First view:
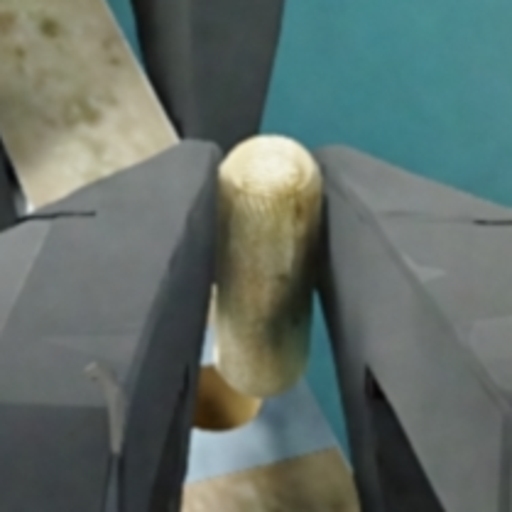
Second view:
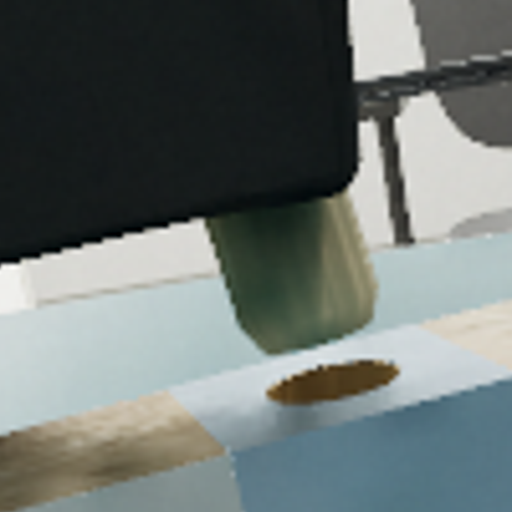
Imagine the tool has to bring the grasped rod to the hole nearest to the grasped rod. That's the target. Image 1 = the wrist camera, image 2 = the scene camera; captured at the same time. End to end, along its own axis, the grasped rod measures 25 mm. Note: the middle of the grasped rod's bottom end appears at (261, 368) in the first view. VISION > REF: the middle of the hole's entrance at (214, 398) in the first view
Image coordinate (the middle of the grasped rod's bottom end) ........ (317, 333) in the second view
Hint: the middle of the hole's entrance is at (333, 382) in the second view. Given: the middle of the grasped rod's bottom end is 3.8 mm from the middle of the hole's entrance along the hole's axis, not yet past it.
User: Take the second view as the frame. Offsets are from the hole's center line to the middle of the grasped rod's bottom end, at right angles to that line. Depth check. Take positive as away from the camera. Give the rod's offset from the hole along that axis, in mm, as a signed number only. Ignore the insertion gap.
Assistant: -3.8
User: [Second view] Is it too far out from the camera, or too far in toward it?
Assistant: Too far in toward the camera, 3.8 mm.
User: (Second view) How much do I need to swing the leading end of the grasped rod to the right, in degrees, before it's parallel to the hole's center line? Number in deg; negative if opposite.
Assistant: -6.4
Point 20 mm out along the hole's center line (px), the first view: (220, 223)
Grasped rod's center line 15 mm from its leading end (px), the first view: (266, 251)
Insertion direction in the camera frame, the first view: [0.00, 0.71, 0.71]
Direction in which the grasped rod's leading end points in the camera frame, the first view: [0.01, 0.62, 0.78]
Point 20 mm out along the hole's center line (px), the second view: (260, 39)
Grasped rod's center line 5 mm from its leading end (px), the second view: (289, 247)
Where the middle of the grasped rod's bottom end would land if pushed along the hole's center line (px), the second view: (329, 400)
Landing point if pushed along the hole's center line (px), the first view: (259, 399)
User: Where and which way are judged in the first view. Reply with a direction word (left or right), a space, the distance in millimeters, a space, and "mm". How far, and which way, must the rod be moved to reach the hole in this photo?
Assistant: left 3.8 mm
